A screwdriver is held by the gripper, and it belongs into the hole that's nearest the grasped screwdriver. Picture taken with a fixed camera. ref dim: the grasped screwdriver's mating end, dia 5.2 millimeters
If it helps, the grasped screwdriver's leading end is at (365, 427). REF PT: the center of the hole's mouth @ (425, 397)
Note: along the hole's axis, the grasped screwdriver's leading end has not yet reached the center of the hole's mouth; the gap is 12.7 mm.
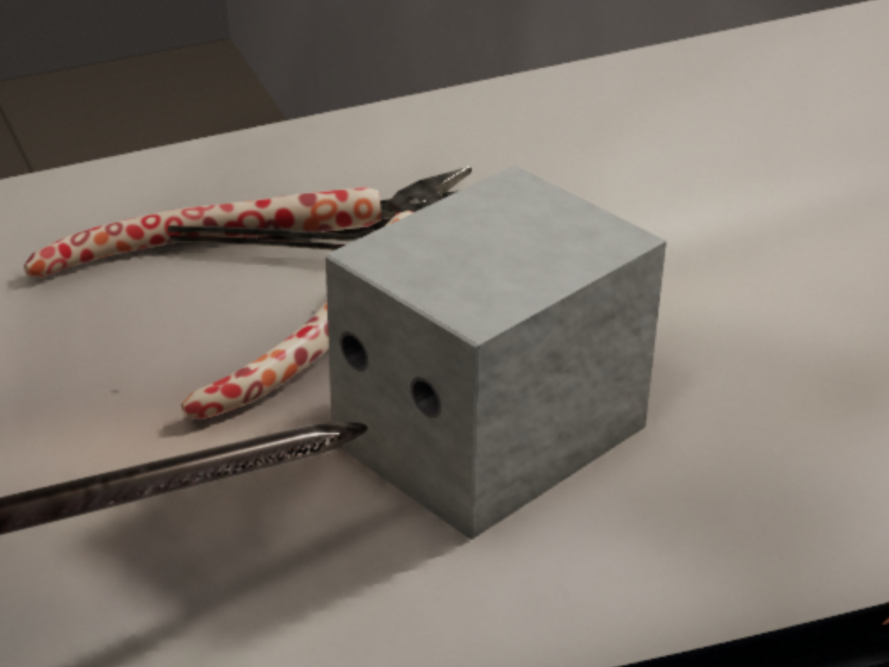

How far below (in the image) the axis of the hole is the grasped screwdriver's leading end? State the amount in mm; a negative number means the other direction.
-0.6
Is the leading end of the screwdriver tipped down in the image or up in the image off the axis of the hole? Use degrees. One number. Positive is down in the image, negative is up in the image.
13
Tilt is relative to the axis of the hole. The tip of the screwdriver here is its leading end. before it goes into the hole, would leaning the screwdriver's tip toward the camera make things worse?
no
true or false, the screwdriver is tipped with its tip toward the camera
false
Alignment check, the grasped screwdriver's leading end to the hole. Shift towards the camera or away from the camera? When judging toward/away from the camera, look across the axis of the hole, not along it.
Towards
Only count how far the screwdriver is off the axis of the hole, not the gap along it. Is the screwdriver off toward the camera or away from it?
away
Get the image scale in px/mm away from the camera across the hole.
3.3
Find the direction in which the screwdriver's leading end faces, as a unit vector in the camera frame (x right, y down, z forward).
[0.77, -0.18, 0.61]
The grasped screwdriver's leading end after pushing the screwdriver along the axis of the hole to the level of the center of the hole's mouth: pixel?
(421, 396)
